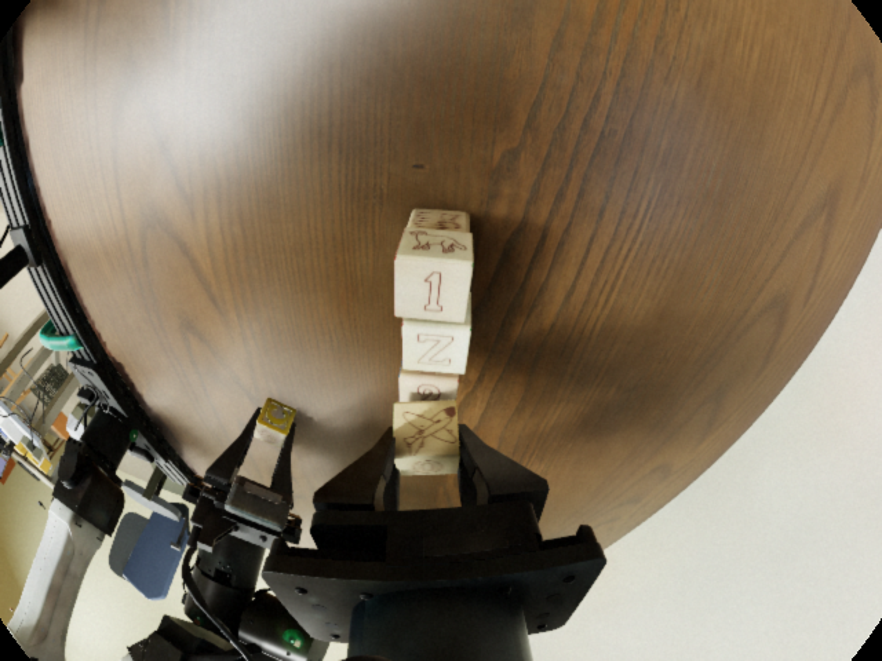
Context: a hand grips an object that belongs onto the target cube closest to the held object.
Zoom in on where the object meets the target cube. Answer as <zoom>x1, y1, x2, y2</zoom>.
<zoom>360, 350, 510, 500</zoom>
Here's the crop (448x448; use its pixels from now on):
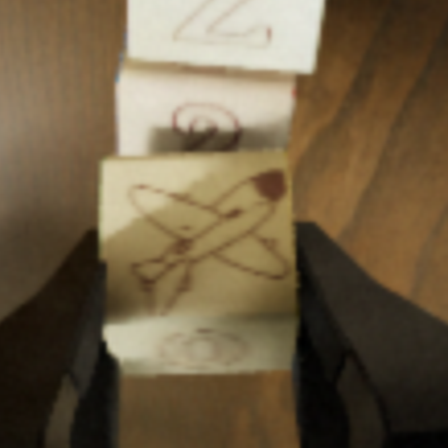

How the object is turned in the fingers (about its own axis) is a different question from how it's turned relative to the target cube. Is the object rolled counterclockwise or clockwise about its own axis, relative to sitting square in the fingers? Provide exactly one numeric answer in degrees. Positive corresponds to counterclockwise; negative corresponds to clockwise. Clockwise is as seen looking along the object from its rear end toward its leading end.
1

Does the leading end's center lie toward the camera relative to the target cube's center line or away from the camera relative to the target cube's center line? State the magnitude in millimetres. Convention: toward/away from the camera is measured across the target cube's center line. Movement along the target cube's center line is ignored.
away, 6 mm

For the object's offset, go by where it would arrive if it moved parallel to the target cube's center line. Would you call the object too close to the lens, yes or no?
No

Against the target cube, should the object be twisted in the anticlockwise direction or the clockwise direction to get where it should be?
clockwise

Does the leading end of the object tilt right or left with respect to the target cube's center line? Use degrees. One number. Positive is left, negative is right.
7

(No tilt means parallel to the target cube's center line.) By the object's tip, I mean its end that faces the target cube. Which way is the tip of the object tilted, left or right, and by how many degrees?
Left, 7 degrees

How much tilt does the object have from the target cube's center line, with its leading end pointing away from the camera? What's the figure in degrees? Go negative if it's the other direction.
-10

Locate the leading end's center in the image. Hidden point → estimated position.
[198, 188]

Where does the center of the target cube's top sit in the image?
[202, 144]

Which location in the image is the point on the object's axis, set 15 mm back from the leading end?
[200, 267]

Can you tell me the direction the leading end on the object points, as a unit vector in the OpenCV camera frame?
[-0.04, -0.77, 0.64]

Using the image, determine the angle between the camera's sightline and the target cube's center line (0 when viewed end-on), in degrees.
51 deg

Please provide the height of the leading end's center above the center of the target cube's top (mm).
5 mm

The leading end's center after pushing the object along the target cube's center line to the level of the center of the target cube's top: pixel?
[200, 165]

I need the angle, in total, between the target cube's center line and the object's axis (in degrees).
12 deg
